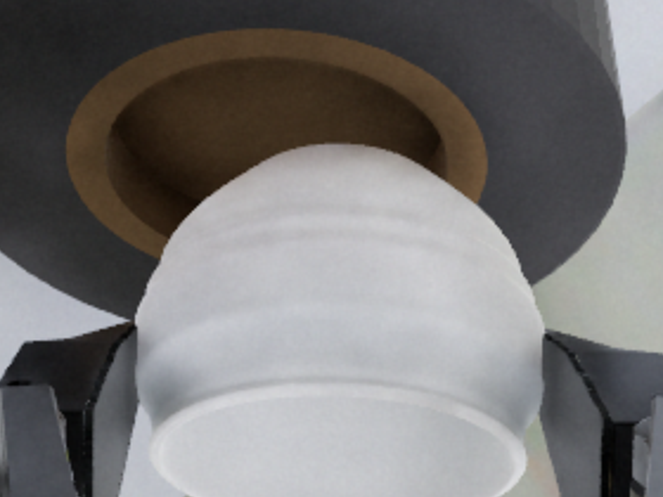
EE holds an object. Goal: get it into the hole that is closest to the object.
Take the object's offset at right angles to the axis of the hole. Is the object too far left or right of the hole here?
right
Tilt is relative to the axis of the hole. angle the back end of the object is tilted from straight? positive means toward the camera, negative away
-6°
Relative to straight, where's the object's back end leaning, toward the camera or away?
It's leaning away from the camera.
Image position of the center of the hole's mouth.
(275, 169)
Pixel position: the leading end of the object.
(340, 192)
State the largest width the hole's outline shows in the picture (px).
343
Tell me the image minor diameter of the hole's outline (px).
207
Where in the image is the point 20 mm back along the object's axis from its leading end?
(339, 306)
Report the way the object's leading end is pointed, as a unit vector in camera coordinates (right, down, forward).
[0.04, -0.79, 0.62]
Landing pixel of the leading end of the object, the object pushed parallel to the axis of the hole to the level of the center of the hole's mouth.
(341, 169)
